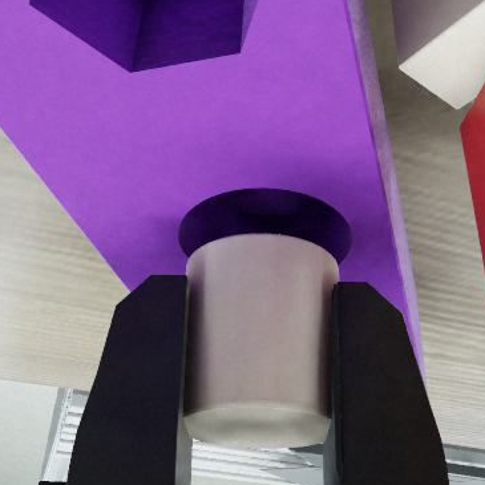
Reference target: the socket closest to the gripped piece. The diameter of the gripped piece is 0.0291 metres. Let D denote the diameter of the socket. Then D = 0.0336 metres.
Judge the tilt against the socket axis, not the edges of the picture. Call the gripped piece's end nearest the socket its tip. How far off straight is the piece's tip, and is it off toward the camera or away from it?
5°, toward the camera
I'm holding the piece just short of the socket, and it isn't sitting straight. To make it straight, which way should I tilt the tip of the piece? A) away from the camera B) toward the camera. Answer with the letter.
A
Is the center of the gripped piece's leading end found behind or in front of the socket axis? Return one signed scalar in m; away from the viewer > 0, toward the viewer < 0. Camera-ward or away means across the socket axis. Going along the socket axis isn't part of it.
+0.0019
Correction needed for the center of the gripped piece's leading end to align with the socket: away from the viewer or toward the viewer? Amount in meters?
0.0019 m toward
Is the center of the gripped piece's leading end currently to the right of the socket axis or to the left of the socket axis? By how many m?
0.0003 m left
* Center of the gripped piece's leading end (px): (262, 268)
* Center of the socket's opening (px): (264, 241)
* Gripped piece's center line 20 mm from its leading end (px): (260, 369)
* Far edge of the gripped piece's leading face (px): (261, 298)
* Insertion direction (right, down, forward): [0.03, -0.80, 0.59]
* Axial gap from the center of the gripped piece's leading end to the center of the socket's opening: 0.0049 m
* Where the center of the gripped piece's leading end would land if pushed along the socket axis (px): (263, 246)
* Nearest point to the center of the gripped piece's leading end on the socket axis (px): (264, 262)
